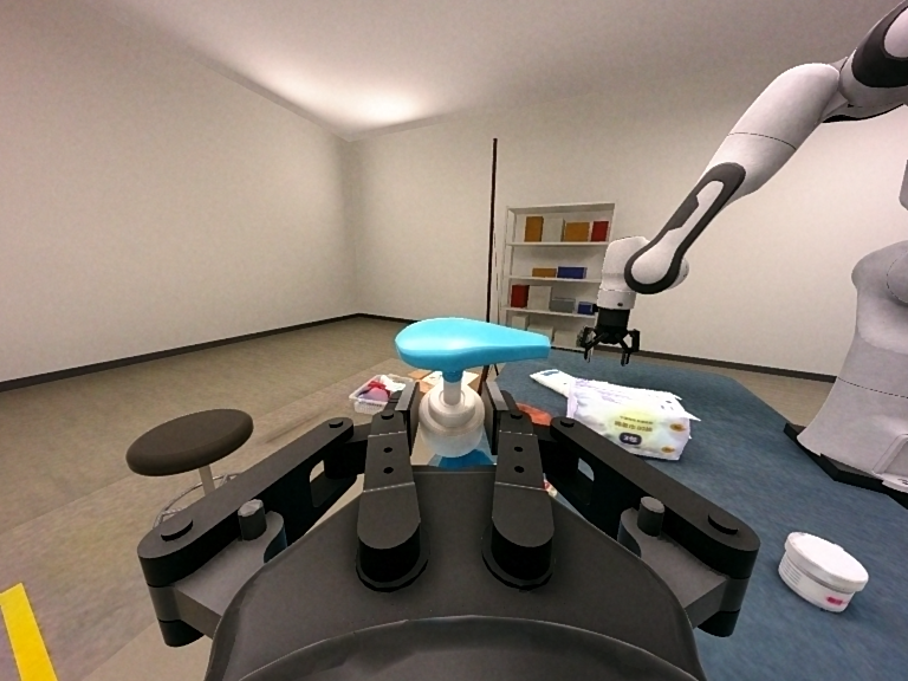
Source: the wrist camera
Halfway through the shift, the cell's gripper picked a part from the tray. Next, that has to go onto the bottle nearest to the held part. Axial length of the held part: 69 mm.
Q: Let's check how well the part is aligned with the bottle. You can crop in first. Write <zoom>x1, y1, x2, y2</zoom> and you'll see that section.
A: <zoom>320, 270, 590, 540</zoom>
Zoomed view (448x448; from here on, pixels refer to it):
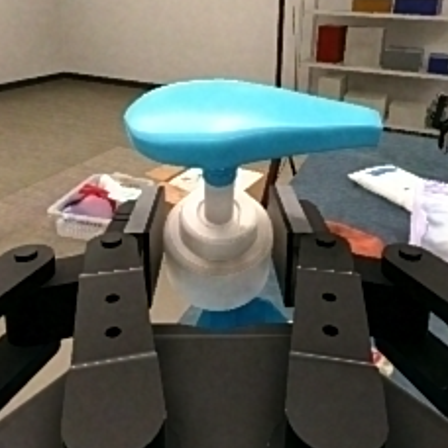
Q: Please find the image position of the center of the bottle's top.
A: (242, 322)
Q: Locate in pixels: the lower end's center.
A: (217, 261)
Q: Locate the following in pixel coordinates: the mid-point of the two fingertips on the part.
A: (217, 219)
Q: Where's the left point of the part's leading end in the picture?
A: (166, 258)
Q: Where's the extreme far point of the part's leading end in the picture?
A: (220, 219)
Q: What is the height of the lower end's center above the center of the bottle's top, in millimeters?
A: 13
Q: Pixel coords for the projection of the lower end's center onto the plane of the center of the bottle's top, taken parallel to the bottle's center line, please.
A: (216, 294)
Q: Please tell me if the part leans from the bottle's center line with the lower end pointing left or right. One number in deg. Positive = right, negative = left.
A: 0
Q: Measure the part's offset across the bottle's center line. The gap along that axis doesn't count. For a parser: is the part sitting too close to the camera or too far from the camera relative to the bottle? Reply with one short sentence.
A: It is too far from the camera.
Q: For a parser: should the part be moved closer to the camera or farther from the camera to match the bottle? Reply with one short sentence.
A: It should be moved closer to the camera.
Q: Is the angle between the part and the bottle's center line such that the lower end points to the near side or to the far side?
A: far side
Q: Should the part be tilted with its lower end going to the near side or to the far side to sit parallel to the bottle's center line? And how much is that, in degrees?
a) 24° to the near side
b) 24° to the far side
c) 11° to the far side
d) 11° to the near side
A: a
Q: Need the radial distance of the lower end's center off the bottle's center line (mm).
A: 16
